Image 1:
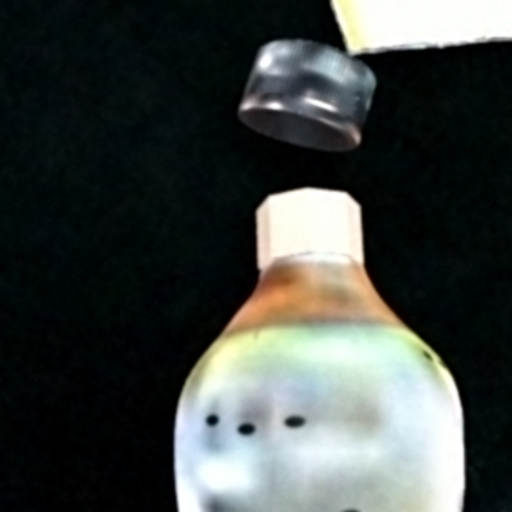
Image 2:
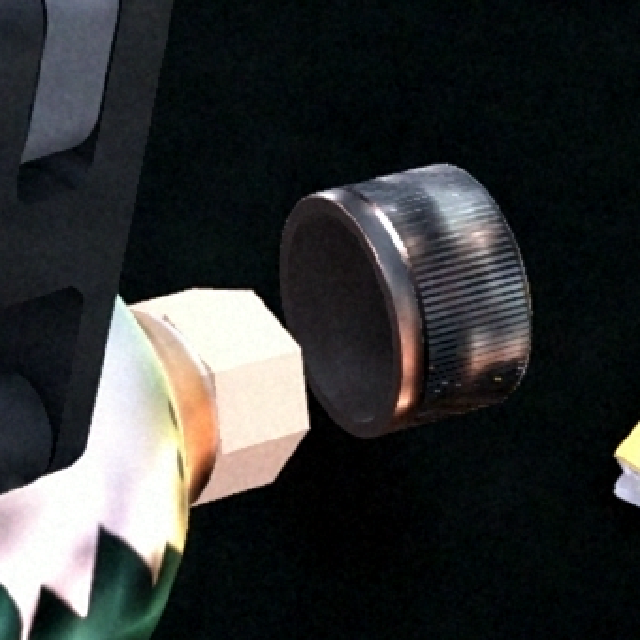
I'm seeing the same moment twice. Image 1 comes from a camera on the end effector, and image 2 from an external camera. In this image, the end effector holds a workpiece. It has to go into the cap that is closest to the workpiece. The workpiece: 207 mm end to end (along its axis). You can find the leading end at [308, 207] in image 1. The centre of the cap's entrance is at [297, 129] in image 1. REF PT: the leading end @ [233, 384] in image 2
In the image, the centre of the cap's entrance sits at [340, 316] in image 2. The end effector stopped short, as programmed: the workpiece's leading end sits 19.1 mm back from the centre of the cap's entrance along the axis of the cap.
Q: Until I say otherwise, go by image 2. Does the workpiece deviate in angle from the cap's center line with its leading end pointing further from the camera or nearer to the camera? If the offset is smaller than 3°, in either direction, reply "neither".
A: further
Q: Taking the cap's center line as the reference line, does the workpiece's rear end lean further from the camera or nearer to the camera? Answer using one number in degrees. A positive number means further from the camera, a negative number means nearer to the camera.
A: -21.2
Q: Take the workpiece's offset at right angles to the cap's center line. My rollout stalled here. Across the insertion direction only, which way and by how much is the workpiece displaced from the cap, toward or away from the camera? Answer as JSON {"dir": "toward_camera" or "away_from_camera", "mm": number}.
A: {"dir": "toward_camera", "mm": 6.3}
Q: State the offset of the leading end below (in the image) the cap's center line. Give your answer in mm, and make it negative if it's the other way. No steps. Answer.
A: 4.6
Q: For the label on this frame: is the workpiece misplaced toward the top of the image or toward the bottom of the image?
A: Bottom
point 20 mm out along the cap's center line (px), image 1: [276, 203]
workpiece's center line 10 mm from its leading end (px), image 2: [177, 401]
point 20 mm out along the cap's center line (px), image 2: [196, 355]
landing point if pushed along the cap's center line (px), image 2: [372, 347]
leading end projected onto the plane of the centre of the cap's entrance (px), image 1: [328, 137]
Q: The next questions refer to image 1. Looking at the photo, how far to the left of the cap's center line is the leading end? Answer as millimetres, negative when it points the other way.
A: -7.8
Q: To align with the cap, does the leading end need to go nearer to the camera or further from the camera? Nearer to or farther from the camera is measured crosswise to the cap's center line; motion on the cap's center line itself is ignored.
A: further
